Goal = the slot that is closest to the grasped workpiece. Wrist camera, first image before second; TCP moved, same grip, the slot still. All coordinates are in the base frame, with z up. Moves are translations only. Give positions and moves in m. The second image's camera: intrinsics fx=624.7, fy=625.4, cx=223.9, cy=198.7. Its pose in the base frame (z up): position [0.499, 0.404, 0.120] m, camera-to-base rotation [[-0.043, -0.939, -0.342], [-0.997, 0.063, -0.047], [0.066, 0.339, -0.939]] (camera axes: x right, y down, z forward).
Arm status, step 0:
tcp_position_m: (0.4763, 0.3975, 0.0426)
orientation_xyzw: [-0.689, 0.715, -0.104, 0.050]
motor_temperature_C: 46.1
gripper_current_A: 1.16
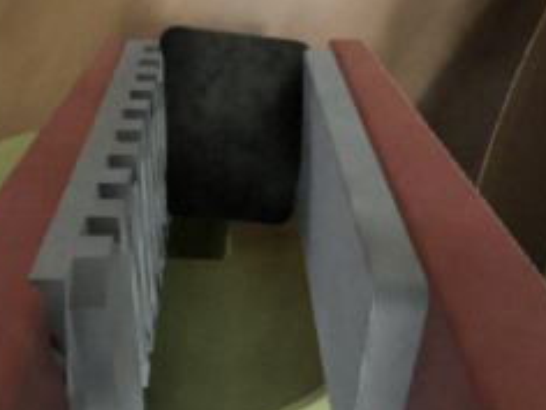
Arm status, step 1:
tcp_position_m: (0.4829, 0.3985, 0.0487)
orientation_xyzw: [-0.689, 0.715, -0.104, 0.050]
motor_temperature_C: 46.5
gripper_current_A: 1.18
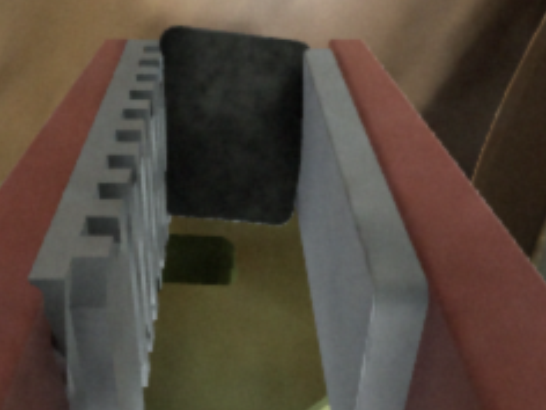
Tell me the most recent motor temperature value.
46.5 C
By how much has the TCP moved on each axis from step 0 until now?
(0.0066, 0.0010, 0.0061)
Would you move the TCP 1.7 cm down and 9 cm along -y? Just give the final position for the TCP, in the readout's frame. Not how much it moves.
(0.4829, 0.3085, 0.0317)
